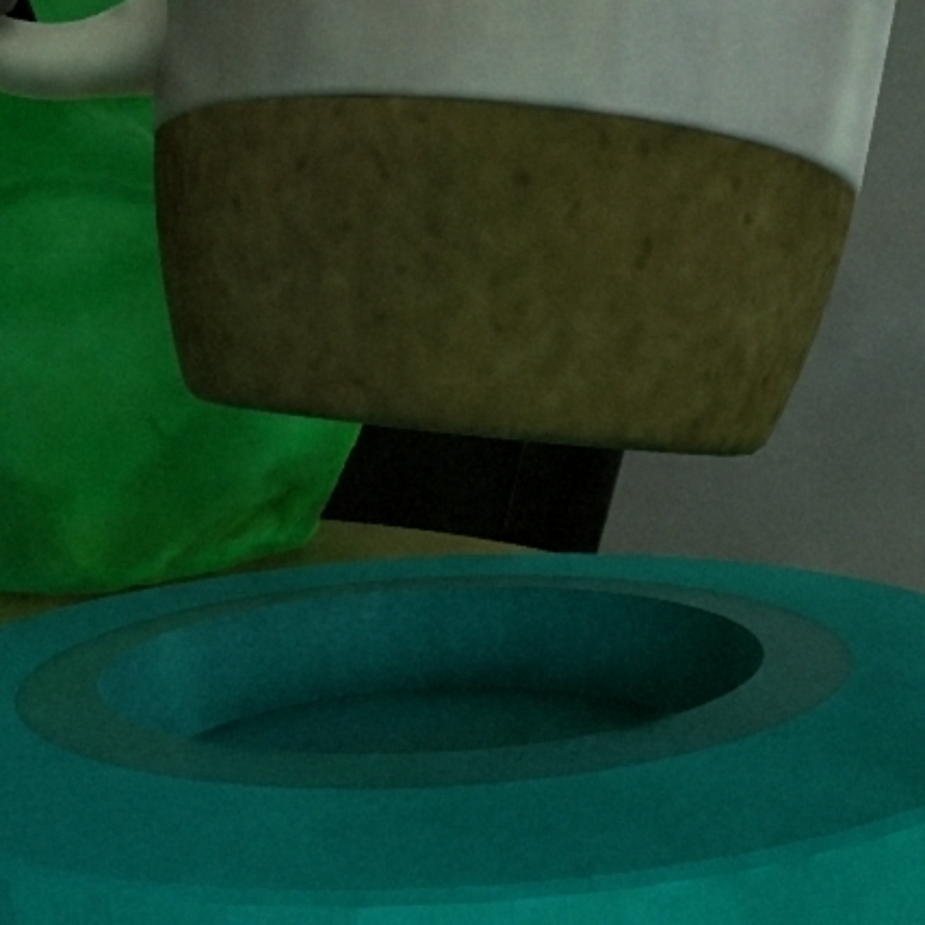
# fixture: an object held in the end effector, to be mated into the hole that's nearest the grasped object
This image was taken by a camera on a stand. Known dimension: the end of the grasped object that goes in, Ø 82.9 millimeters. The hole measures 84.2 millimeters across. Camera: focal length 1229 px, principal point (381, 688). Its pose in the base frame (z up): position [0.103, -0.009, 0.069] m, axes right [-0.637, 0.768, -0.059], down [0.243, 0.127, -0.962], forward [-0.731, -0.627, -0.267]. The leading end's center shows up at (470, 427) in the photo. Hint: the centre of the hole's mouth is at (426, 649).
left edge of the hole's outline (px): (109, 664)
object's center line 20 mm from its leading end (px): (488, 269)
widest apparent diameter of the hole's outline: 664 px
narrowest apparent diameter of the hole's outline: 164 px
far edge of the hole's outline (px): (429, 587)
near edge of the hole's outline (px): (421, 753)
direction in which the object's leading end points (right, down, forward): [-0.10, 0.97, 0.24]
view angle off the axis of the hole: 76°
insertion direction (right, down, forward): [0.06, 0.96, 0.27]
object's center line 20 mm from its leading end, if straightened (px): (464, 268)
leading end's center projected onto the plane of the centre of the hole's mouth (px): (478, 629)
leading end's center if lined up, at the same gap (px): (415, 436)

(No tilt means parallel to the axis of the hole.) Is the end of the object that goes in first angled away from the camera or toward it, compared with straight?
toward

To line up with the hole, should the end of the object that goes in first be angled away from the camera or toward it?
away

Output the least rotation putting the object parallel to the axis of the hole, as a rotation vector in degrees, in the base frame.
[6, 7, 0]

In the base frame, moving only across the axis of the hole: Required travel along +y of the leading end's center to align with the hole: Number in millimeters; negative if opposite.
0.6

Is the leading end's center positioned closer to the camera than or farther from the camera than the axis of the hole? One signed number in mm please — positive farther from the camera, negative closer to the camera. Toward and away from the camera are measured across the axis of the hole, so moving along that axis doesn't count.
10.4

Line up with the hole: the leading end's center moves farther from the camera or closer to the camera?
closer

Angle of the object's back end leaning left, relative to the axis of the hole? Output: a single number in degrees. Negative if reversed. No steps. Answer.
-9

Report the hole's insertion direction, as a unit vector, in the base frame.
[0.00, 0.00, -1.00]
